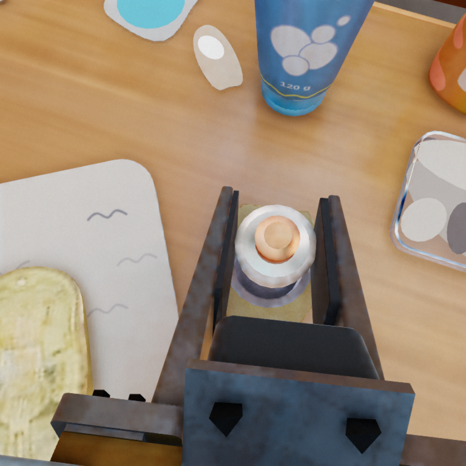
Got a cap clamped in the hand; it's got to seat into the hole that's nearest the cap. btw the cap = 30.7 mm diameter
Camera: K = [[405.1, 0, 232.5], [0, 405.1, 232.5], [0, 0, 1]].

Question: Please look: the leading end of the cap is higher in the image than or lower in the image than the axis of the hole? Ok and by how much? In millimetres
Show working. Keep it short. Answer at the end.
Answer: Leading end at (273, 250), hole at (268, 263)
Gap along the axis ≈ 22.5 mm
Pushed straight in, it lands at (270, 258)
Its miss has a component of 5.4 px up in the image
Scale that way ≈ 2.1 px/mm
Offset = 5.4 / 2.1 = 2.6 mm
Answer: higher, 2.6 mm
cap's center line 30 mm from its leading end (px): (277, 238)
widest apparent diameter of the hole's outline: 71 px
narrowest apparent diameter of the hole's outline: 69 px
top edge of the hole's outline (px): (268, 229)
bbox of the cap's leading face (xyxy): [237, 215, 310, 287]
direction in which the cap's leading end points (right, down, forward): [0.06, 0.19, 0.98]
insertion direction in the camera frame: [0.03, 0.20, 0.98]
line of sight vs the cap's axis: 8°
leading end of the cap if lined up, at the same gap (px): (271, 256)
